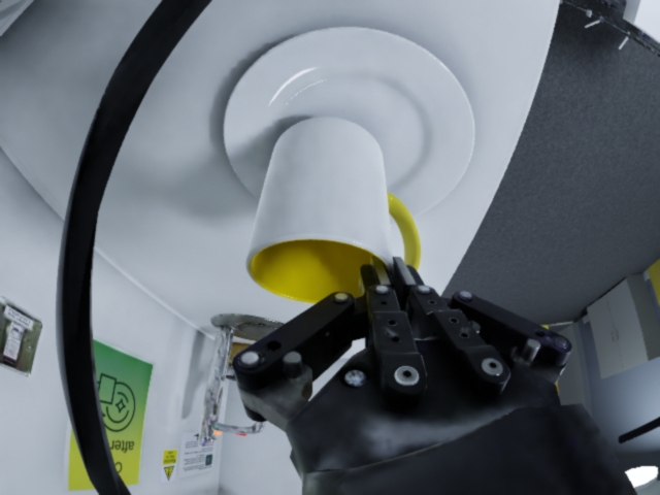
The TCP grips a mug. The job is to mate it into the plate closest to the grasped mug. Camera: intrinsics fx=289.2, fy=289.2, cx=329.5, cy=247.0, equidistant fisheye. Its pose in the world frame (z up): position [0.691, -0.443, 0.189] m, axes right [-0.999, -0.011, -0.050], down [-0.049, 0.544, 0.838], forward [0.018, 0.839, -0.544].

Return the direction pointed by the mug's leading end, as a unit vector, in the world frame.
[0.01, -0.01, -1.00]
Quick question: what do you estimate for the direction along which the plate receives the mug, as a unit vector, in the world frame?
[0.00, 0.00, -1.00]
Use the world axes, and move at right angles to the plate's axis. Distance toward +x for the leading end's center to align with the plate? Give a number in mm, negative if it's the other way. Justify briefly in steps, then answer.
Move to the right ≈ 15.5 mm, along [-1.00, 0.01, 0.00]
Move further from the camera ≈ -6.9 mm, along [0.01, 1.00, 0.00]
x: 15.5 × -1.0 + -6.9 × 0.01 = -15.6 mm
Final answer: -15.6
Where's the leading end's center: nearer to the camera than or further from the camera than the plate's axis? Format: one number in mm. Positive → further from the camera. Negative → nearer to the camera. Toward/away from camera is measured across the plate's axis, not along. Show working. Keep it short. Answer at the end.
Leading end at (327, 161), plate at (348, 154)
Gap along the axis ≈ 0.9 mm
Pushed straight in, it lands at (327, 160)
Its miss has a component of 7.1 px further from the camera
Scale that way ≈ 1.03 px/mm
Offset = 7.1 / 1.03 = 6.9 mm
Final answer: 6.9
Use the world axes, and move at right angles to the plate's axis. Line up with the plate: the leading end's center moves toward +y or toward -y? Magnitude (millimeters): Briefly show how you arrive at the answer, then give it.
Move to the right ≈ 15.5 mm, along [-1.00, 0.01, 0.00]
Move further from the camera ≈ -6.9 mm, along [0.01, 1.00, 0.00]
y: 15.5 × 0.01 + -6.9 × 1.0 = -6.7 mm
Final answer: -y, 6.7 mm
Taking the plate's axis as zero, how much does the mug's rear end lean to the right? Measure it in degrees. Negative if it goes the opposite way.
0
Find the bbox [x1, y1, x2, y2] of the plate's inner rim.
[229, 35, 469, 227]
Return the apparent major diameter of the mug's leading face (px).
108 px
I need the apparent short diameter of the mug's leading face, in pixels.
81 px
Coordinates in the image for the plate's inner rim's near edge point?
(358, 35)
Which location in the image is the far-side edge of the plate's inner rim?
(342, 227)
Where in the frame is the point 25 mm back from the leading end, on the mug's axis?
(325, 185)
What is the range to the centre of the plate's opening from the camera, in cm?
21.5 cm
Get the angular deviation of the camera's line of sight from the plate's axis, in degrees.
39°
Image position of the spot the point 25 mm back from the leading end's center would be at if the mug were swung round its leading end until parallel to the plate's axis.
(325, 184)
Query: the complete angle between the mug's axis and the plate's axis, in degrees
1°
